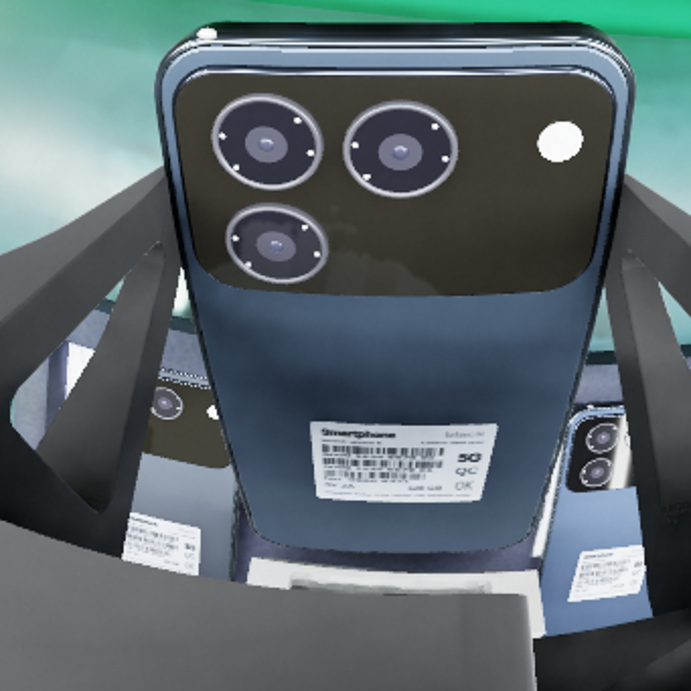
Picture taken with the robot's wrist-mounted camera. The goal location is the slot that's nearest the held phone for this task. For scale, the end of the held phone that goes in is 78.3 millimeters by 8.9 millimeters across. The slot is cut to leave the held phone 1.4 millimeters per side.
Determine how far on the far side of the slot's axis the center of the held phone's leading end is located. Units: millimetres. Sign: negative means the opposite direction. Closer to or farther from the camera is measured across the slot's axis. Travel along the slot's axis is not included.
-16.4
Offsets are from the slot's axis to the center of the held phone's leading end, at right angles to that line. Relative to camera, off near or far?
Near
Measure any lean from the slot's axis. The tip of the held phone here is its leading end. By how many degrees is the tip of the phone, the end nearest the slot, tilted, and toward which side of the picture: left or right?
7° to the right
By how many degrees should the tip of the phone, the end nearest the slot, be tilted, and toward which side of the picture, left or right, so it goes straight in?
7° to the left
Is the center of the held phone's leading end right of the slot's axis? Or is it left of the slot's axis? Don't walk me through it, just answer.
Left
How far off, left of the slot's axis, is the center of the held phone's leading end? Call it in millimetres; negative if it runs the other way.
4.9
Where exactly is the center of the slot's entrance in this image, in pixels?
[391, 591]
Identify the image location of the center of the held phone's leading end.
[393, 543]
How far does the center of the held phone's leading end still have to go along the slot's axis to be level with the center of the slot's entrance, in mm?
Unclear at this size: roughly 68 to 99 mm. A closer look would settle it.
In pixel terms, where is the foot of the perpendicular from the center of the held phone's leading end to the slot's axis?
[424, 505]
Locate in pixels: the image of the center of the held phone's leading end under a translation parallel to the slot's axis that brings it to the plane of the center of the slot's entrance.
[366, 619]
